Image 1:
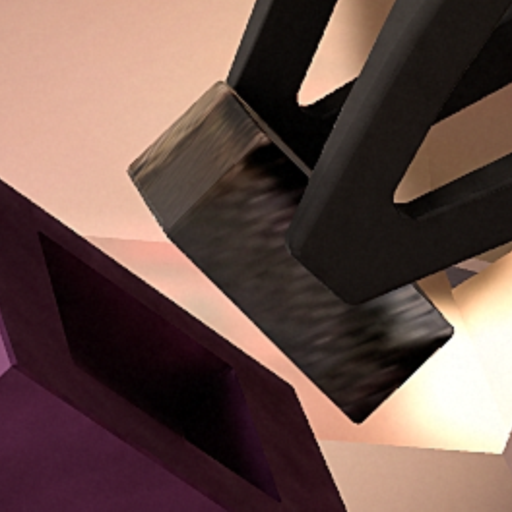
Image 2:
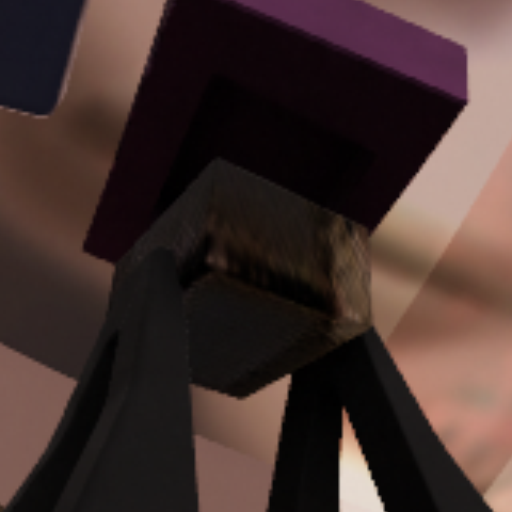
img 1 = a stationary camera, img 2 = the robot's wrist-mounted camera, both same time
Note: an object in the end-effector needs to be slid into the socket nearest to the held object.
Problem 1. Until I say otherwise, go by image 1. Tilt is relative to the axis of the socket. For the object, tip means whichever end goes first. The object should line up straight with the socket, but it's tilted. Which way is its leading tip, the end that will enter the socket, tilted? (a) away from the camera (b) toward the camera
b
